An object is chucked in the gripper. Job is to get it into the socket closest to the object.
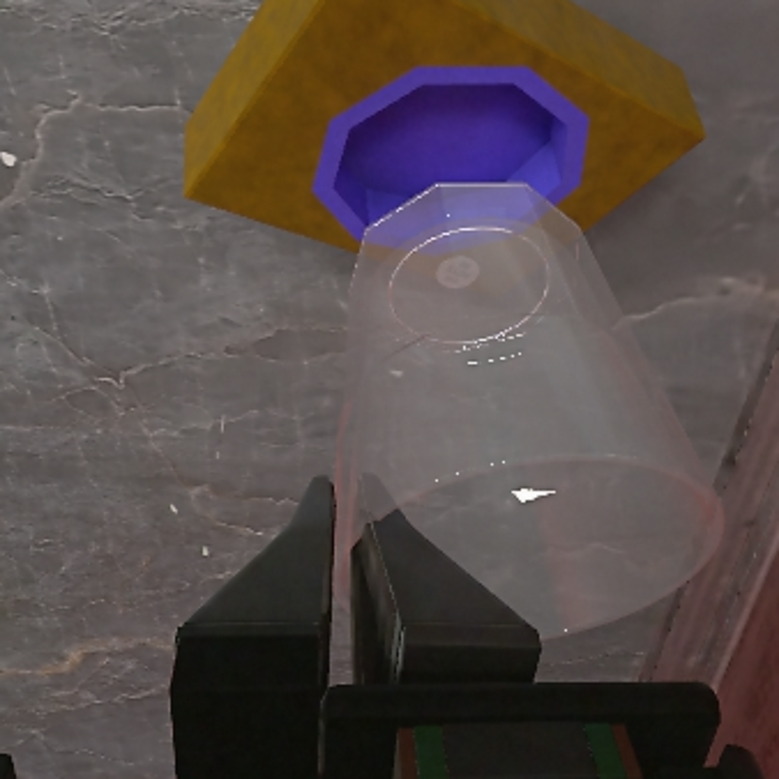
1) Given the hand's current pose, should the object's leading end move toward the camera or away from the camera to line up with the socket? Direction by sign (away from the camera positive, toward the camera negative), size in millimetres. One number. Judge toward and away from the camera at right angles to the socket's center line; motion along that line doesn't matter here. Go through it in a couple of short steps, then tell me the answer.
Leading end at (465, 270), socket at (451, 171)
Gap along the axis ≈ 39.4 mm
Pushed straight in, it lands at (447, 162)
Its miss has a component of 9.5 px toward the camera
Scale that way ≈ 2.23 px/mm
Offset = 9.5 / 2.23 = 4.3 mm
Answer: 4.3
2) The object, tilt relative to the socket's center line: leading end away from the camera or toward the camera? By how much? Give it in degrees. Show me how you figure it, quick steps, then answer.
If it were straight, the object would be seen about 56° from end-on
It's seen about 45° from end-on
Its tail end leans 56 - 45 = 11° toward the camera, so its leading end points away from the camera
Answer: Away, 11°
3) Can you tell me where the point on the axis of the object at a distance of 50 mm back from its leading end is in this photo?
(495, 414)
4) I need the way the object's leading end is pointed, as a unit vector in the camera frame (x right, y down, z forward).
[-0.10, -0.76, 0.65]
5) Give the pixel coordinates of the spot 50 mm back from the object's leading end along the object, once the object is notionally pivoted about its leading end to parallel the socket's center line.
(493, 434)
